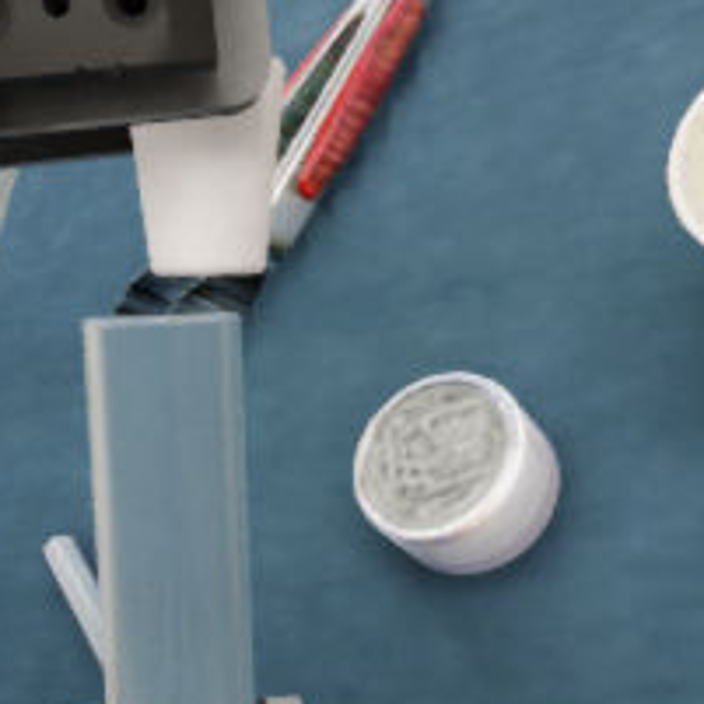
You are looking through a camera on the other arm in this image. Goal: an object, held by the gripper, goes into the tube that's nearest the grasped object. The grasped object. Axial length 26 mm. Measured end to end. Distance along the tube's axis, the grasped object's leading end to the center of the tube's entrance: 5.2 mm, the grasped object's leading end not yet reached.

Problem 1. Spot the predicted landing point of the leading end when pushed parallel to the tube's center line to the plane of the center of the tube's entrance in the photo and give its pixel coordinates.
(210, 313)
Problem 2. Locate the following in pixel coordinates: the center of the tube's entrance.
(161, 315)
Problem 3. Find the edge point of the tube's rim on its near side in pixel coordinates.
(159, 315)
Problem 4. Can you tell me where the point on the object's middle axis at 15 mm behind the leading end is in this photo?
(206, 156)
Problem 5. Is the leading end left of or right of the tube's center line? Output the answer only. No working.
right
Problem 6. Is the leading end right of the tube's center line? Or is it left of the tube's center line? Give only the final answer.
right
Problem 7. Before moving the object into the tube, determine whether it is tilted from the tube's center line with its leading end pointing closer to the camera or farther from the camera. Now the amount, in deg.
farther, 1 degree
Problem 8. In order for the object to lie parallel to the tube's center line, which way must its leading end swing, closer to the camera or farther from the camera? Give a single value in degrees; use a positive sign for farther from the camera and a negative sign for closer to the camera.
-1
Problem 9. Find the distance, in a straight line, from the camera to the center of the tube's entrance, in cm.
14.3 cm
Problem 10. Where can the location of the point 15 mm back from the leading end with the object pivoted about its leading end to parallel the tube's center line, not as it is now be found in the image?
(203, 156)
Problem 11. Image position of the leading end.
(208, 274)
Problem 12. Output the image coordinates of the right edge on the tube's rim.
(231, 312)
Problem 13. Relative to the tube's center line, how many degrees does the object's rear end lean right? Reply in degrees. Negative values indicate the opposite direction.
1
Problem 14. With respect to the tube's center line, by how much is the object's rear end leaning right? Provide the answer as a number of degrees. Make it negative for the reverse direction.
1
